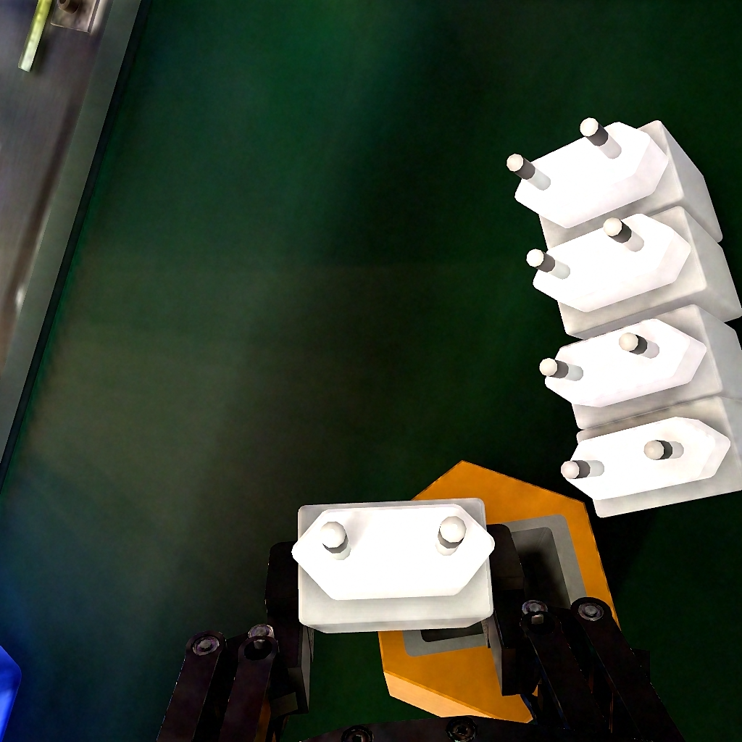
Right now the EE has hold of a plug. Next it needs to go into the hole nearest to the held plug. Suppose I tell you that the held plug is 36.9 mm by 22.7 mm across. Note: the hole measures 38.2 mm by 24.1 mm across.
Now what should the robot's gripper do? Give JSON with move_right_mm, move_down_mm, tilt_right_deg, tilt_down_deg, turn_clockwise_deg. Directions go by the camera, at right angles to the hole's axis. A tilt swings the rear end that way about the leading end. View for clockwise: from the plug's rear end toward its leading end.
{"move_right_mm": 24.0, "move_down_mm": -0.9, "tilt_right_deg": -1, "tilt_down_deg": -8, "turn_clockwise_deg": -6}
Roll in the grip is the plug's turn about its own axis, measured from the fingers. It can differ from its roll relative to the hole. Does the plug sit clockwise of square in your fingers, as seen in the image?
Yes
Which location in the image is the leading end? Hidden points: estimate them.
(393, 582)
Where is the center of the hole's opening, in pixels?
(488, 582)
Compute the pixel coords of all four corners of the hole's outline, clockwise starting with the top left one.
(406, 548), (550, 526), (574, 619), (422, 643)
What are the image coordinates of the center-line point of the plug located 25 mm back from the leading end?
(393, 572)
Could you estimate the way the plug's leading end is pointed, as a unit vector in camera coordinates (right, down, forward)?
[0.03, 0.35, 0.94]
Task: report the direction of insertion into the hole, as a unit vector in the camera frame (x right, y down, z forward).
[0.05, 0.48, 0.88]
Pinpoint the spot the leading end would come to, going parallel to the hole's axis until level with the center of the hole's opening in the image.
(394, 587)
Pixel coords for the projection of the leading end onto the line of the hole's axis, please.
(490, 578)
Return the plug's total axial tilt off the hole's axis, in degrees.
8 degrees
